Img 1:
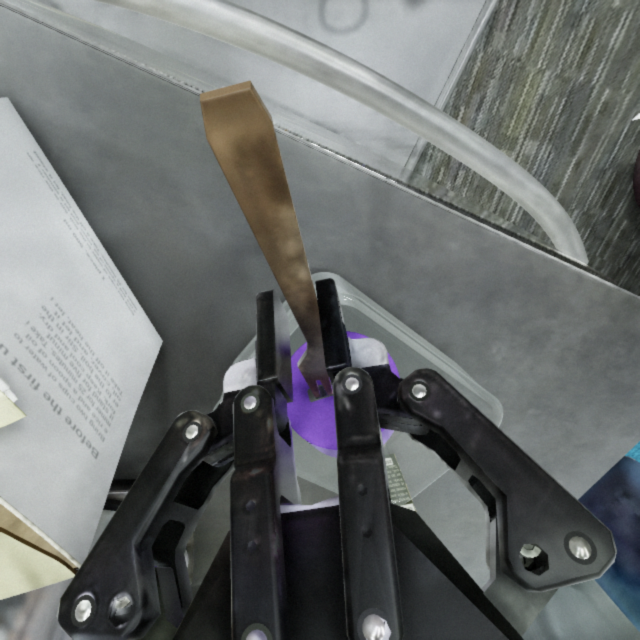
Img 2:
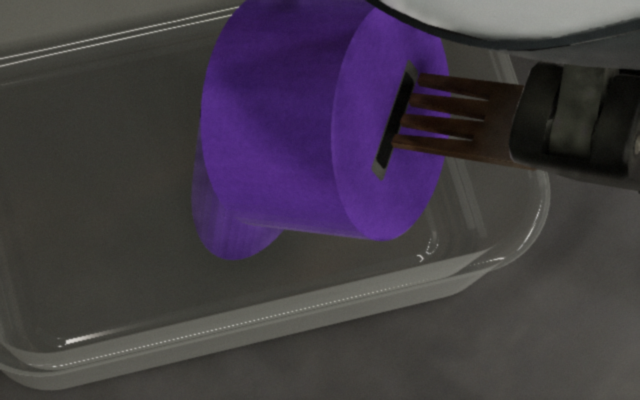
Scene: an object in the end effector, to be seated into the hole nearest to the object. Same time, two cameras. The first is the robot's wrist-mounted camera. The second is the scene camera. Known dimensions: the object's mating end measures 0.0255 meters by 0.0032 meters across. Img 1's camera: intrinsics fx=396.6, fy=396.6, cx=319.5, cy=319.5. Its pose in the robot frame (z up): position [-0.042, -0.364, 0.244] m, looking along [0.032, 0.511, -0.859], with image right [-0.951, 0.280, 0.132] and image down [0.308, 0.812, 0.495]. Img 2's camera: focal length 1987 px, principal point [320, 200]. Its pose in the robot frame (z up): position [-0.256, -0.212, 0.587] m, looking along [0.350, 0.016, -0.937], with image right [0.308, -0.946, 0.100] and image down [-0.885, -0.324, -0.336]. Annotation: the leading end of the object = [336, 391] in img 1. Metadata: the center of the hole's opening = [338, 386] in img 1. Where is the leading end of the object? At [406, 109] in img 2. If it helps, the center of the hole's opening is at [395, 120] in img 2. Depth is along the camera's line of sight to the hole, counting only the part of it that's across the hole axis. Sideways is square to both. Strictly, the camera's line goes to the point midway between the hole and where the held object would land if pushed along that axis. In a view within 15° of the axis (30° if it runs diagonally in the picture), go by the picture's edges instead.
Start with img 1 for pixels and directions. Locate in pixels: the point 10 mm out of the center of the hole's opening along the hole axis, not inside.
[336, 381]

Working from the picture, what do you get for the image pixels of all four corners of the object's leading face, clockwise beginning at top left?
[314, 392], [358, 384], [358, 389], [314, 397]

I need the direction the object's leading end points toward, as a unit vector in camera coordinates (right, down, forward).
[0.16, 0.50, 0.85]

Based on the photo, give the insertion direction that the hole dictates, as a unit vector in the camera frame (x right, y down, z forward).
[0.17, 0.43, 0.89]

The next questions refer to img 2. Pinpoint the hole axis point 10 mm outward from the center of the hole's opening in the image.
[426, 123]

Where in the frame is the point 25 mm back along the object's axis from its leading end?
[488, 121]

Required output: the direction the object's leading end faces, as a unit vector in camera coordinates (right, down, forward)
[-0.88, -0.15, 0.46]

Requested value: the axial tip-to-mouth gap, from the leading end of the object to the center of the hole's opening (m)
0.0045 m

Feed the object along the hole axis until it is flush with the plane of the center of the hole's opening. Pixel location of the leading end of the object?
[392, 108]

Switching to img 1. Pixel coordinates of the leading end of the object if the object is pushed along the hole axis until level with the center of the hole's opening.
[337, 393]

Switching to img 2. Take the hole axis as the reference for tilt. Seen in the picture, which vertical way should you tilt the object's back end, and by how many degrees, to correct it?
Up, 3°

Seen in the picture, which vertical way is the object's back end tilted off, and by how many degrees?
Down, 3°

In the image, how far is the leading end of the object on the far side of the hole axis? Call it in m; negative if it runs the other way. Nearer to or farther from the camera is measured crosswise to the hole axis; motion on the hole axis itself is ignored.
-0.0025

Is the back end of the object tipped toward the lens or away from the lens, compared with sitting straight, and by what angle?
Away from the lens, 3°

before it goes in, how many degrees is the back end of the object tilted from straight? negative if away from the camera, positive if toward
-3°

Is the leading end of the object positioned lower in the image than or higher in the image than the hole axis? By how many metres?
Higher, 0.0032 m

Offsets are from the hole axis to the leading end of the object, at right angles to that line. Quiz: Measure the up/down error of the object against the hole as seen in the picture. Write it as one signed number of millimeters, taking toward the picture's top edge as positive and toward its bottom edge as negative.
+3.2 mm

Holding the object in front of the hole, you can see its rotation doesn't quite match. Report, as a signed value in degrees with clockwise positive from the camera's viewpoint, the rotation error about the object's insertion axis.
+7 degrees

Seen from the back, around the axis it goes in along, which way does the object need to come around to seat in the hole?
Counterclockwise

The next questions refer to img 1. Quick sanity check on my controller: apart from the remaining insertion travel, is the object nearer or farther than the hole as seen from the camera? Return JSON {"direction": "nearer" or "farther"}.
{"direction": "nearer"}

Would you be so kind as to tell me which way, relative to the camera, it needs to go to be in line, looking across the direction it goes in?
Away from the camera
